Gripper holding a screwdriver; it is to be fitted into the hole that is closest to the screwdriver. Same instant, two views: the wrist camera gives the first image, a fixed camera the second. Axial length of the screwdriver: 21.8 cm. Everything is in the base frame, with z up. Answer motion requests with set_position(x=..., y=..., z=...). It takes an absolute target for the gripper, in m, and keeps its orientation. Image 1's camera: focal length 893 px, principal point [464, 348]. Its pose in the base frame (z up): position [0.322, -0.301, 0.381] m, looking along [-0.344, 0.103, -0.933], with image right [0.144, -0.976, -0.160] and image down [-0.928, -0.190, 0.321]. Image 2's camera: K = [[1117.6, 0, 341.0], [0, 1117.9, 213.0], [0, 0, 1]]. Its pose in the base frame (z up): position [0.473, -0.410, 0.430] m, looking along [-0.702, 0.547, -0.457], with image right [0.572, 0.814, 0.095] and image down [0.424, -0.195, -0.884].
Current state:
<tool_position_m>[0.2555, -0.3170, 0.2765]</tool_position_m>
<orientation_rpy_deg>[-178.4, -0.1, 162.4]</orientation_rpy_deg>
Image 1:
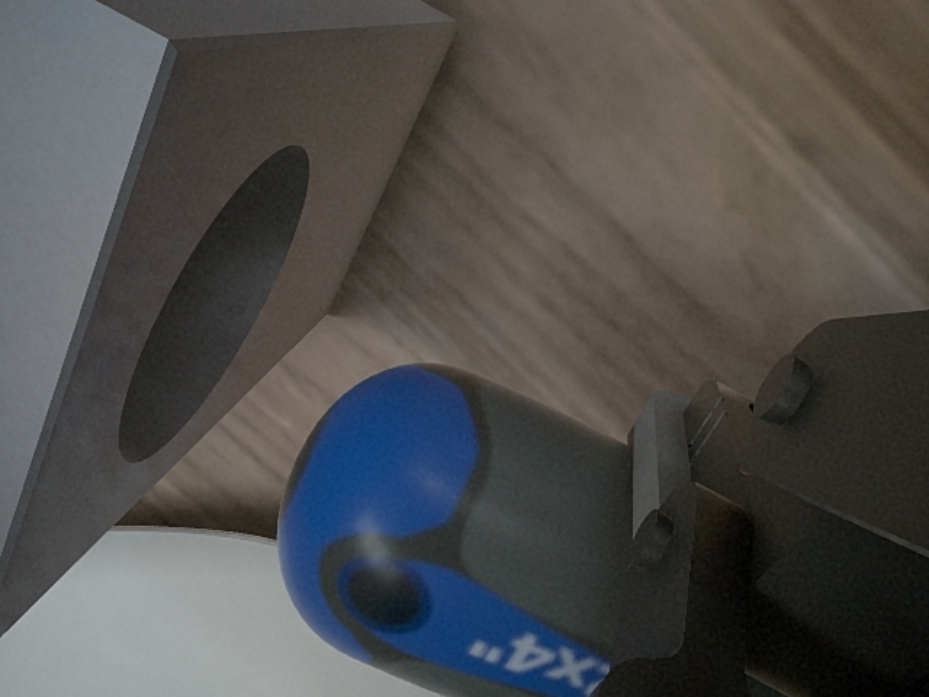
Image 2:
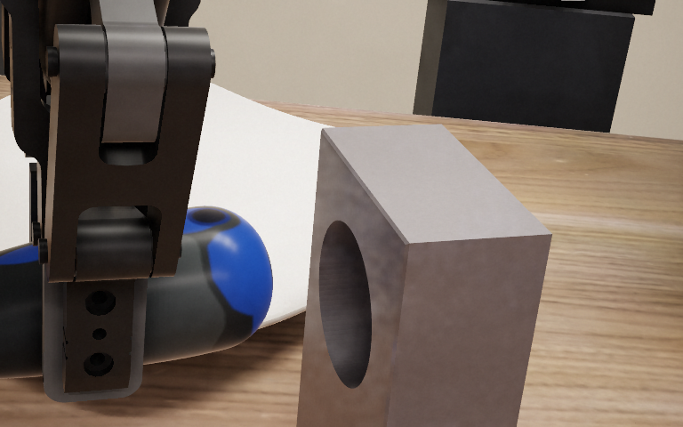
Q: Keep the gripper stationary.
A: set_position(x=0.2555, y=-0.3170, z=0.2765)
